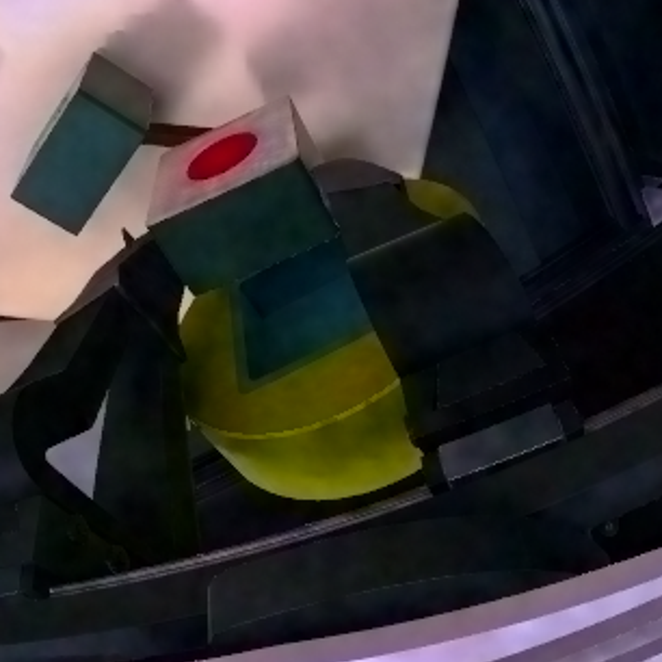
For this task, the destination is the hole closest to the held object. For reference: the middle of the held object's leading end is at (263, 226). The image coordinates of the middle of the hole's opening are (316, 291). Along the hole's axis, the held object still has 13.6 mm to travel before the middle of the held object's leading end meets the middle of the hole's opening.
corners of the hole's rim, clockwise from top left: (238, 283), (372, 211), (412, 300), (249, 383)
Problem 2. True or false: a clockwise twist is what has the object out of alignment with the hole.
True
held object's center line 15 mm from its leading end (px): (234, 177)
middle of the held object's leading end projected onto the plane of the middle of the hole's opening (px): (290, 266)
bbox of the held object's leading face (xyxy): [192, 161, 341, 300]
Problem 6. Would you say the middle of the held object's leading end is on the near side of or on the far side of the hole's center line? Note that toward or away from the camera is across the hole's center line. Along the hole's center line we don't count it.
far side
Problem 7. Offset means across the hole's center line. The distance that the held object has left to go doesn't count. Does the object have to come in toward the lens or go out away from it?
in
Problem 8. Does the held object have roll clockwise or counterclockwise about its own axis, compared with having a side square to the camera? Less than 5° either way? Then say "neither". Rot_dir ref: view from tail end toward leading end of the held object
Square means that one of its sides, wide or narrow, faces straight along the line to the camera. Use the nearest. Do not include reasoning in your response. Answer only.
clockwise
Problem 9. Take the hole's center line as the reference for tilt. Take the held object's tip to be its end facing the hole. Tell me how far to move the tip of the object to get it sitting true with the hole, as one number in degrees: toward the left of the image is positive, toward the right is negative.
-3.2°
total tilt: 3.2°
